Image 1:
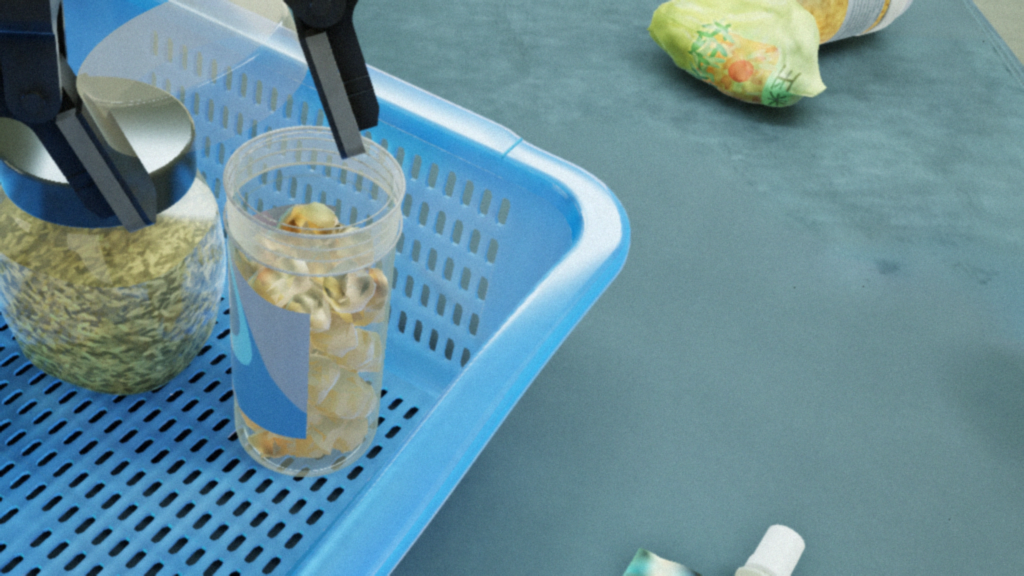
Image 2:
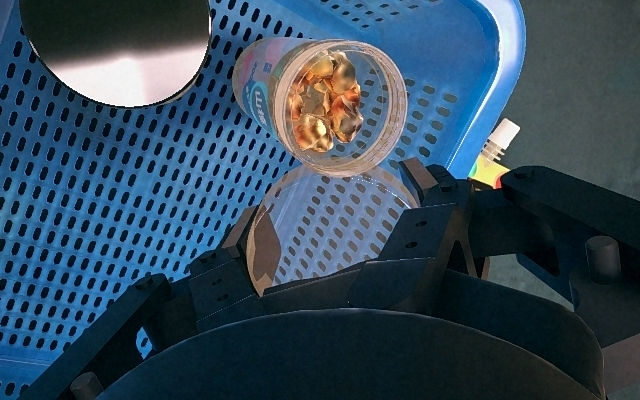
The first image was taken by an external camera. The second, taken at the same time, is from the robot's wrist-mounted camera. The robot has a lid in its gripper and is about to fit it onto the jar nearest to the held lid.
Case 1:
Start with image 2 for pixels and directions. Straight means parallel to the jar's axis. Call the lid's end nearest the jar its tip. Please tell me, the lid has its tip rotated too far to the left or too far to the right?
Too far to the right.
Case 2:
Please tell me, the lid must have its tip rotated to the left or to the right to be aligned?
To the left.
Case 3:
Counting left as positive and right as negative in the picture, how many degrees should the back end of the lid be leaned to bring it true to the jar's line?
-22.2°
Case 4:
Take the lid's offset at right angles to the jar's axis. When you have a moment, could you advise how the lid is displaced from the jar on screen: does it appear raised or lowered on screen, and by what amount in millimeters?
Lowered, 31.4 mm
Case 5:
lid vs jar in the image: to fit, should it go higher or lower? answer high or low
high
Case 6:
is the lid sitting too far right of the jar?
no
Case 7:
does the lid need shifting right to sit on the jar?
yes
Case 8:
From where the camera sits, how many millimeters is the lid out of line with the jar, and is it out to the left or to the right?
23.2 mm, to the left
